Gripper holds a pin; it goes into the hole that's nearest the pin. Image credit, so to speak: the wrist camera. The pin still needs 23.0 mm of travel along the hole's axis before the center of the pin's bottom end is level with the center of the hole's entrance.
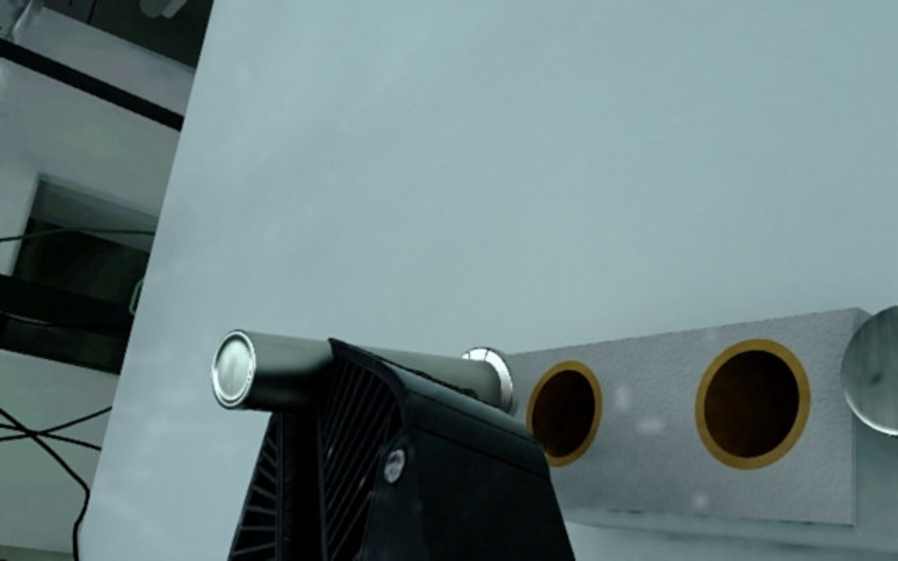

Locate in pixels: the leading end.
x=487, y=392

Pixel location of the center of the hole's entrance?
x=562, y=413

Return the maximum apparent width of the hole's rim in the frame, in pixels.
89 px

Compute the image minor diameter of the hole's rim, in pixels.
61 px

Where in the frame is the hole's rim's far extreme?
x=534, y=404

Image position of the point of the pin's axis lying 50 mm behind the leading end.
x=299, y=375

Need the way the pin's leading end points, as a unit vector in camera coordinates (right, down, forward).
[0.70, 0.15, 0.70]

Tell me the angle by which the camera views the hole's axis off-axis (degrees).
47.3°

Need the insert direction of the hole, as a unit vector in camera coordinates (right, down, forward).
[0.78, 0.29, 0.55]

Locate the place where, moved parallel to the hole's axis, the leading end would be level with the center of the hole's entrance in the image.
x=563, y=414

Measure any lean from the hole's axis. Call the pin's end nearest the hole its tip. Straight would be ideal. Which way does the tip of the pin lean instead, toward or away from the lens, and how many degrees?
Away from the lens, 10.7°

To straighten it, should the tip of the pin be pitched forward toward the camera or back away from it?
The tip should be pitched forward toward the camera.

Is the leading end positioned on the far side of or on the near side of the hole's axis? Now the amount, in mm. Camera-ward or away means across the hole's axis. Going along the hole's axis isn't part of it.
near side, 0.4 mm

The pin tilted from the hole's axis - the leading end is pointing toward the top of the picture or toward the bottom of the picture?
up

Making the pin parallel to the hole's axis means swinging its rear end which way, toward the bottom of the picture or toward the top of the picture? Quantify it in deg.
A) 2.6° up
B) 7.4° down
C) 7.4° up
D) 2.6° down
C
